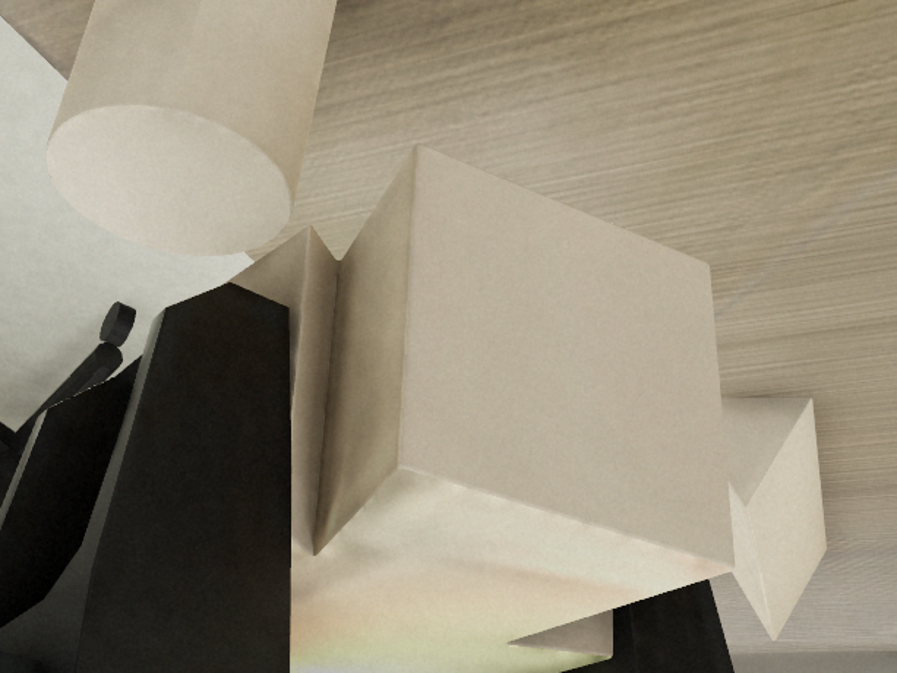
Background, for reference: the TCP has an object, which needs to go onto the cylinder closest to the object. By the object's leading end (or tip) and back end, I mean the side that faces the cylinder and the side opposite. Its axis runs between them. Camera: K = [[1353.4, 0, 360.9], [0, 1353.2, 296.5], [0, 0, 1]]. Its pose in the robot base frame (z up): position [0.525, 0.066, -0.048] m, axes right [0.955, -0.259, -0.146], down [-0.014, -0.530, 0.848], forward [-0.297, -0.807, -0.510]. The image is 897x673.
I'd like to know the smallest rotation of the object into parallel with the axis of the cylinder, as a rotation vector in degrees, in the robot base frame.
[0, -5, 0]

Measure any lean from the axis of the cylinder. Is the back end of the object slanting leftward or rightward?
It slants rightward.

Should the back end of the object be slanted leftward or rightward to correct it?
It should be slanted leftward.

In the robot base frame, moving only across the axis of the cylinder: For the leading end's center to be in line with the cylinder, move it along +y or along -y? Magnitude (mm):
3.0 mm +y

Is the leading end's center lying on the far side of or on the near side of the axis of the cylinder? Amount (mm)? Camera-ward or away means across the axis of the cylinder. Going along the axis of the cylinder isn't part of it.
9.9 mm to the near side

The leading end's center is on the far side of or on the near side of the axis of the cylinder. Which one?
near side

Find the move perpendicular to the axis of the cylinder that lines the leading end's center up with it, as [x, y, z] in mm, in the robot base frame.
[-30.4, 3.0, 0.0]

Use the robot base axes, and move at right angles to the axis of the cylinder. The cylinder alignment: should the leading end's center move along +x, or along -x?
-x

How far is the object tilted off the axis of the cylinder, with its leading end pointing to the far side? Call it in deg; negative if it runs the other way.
2

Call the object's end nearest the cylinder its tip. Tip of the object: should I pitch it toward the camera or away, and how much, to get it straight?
Toward, 2°

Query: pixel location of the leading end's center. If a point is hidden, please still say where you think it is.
(403, 350)

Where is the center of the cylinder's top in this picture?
(169, 187)

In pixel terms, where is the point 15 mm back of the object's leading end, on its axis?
(396, 482)

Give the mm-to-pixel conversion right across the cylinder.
8.6

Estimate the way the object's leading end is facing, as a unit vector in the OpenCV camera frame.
[0.06, -0.85, 0.53]

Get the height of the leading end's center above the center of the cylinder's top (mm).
20.2

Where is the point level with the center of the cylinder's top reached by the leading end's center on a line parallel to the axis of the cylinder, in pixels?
(426, 193)

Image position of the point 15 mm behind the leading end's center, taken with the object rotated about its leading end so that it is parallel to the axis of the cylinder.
(383, 481)
